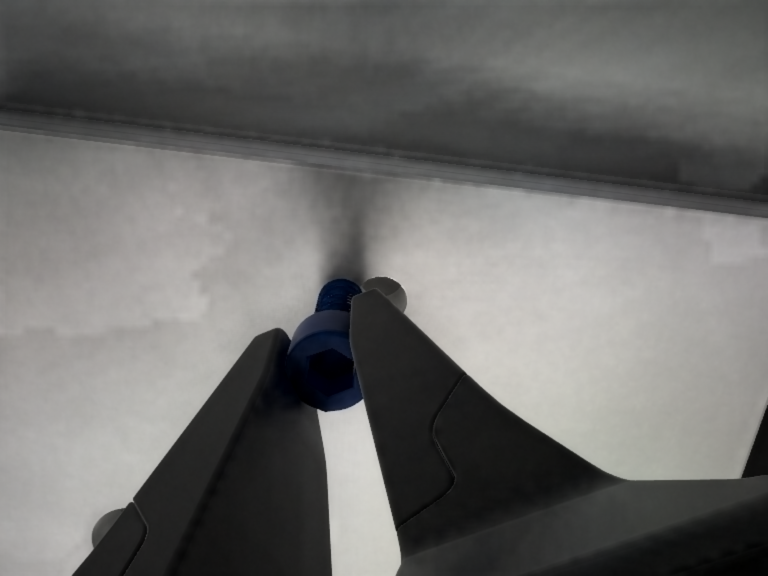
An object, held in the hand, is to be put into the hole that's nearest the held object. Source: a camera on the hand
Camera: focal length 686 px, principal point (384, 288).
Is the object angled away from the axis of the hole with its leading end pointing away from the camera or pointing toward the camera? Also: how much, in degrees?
0°
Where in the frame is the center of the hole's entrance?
(381, 301)
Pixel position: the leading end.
(341, 299)
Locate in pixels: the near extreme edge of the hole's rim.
(383, 277)
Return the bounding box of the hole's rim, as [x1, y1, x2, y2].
[356, 277, 406, 324]
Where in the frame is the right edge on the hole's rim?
(406, 303)
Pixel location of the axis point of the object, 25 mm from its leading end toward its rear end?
(331, 362)
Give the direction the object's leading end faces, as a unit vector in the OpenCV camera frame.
[0.00, -0.34, 0.94]
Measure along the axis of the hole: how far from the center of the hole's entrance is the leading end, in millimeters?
0.5 mm
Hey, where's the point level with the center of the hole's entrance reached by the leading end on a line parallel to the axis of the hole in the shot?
(341, 297)
